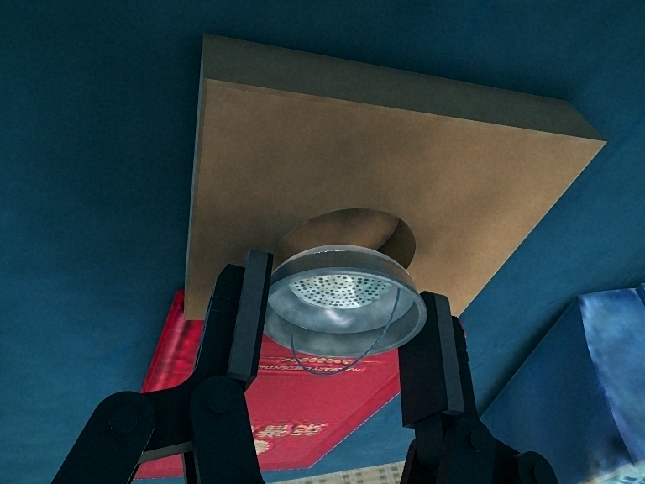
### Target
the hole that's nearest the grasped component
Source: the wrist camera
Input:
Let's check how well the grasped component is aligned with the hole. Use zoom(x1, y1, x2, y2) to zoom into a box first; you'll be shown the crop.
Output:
zoom(200, 140, 470, 410)
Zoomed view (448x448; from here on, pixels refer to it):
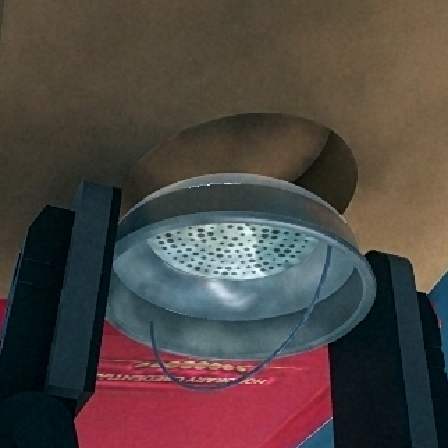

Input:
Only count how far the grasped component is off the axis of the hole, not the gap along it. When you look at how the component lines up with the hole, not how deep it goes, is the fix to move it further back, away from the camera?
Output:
Yes

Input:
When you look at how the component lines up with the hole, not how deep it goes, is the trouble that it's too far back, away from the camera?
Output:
No

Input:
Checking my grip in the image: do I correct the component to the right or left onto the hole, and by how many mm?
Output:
Right, 2.3 mm

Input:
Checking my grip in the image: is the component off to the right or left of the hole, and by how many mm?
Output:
Left, 2.3 mm

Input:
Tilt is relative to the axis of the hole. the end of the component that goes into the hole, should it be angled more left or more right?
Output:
left

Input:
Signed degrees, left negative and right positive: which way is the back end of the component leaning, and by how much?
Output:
-11°
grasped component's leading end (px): (232, 231)
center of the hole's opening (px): (236, 203)
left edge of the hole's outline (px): (117, 233)
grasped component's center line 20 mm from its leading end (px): (232, 324)
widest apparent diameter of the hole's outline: 250 px
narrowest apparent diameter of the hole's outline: 153 px
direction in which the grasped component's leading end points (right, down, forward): [0.02, -0.77, 0.64]
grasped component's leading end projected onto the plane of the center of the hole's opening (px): (222, 189)
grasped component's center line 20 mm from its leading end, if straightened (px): (254, 321)
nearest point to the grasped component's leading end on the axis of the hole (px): (247, 244)
